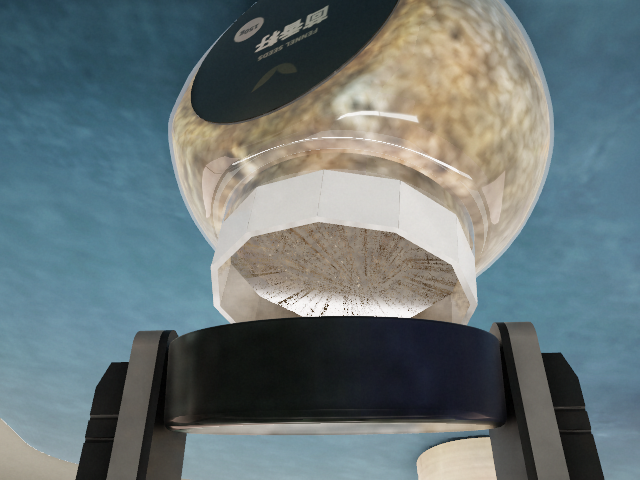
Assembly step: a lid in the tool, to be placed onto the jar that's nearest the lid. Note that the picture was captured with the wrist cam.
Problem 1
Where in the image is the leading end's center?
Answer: (333, 349)
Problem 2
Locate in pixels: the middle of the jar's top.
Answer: (340, 305)
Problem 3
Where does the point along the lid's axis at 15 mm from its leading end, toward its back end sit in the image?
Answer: (334, 428)
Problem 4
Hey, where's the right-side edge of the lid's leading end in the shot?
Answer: (493, 347)
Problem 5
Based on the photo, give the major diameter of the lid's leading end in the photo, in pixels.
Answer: 328 px
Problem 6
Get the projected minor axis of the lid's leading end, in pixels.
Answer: 54 px
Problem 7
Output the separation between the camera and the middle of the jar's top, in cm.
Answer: 13.1 cm
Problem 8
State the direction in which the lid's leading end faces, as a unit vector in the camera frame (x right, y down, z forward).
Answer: [-0.01, -0.94, 0.33]
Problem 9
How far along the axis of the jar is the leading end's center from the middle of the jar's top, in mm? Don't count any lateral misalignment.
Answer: 12.0 mm
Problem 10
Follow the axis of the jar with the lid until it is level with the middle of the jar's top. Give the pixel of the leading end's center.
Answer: (338, 298)
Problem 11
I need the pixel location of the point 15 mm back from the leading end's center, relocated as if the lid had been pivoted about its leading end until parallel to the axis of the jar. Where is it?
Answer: (325, 422)
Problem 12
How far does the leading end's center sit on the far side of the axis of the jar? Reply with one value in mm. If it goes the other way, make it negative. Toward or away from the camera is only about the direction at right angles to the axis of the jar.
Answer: -2.5
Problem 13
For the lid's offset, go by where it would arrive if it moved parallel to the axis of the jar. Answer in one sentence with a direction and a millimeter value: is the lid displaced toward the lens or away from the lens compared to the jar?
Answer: It is displaced 2.5 mm toward the lens.
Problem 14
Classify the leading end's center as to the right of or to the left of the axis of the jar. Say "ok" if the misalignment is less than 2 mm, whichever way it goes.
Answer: ok
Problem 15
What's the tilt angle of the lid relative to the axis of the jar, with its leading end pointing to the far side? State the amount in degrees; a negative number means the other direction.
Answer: -20
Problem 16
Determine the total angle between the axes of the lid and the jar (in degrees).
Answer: 21 degrees
